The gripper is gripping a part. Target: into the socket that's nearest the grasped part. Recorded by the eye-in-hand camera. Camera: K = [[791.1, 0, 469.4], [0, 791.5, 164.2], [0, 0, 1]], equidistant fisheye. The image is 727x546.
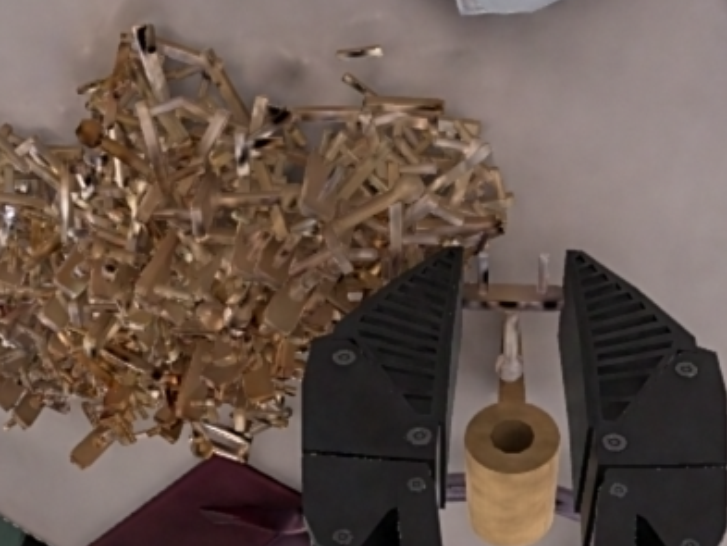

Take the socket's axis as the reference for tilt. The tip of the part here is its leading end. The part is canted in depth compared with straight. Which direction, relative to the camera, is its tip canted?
Toward the camera

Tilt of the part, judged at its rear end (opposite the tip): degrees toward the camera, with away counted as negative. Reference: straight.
-6°

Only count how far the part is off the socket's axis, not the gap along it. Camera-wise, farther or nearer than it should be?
Farther

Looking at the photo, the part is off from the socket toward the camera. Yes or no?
No

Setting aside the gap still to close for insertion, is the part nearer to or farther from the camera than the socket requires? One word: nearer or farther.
farther

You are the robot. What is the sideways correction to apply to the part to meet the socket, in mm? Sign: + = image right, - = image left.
+1.0 mm

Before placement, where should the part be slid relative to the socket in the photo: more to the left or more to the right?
It should be slid more to the right.
